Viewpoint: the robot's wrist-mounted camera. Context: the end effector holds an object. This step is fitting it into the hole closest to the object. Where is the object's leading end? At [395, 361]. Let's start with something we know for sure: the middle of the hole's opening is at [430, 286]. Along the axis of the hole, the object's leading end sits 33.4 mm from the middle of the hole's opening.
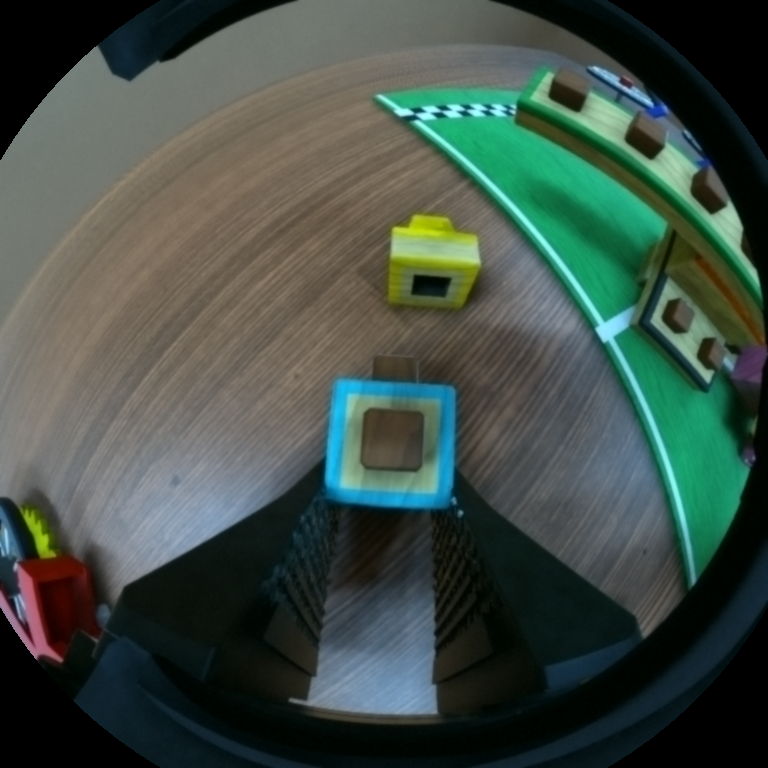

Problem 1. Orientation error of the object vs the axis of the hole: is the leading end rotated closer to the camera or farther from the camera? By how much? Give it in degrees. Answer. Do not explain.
0°

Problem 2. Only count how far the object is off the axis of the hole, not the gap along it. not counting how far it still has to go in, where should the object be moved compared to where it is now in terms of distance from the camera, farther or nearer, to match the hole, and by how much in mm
farther, 7 mm

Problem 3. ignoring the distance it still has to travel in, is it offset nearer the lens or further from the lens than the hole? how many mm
nearer the lens, 7 mm

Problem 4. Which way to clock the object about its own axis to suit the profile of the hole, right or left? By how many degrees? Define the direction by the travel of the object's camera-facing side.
0°

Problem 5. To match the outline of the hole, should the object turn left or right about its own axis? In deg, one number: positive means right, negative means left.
0
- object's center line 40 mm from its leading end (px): [387, 492]
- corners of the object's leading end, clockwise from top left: [373, 352], [419, 354], [414, 369], [374, 367]
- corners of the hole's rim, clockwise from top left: [413, 274], [452, 277], [445, 297], [410, 295]
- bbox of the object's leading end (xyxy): [373, 352, 419, 369]
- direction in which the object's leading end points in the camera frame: [0.06, -0.96, 0.28]
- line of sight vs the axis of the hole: 56°
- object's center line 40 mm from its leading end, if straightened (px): [388, 492]
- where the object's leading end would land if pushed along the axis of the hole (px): [399, 274]
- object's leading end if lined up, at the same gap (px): [430, 369]
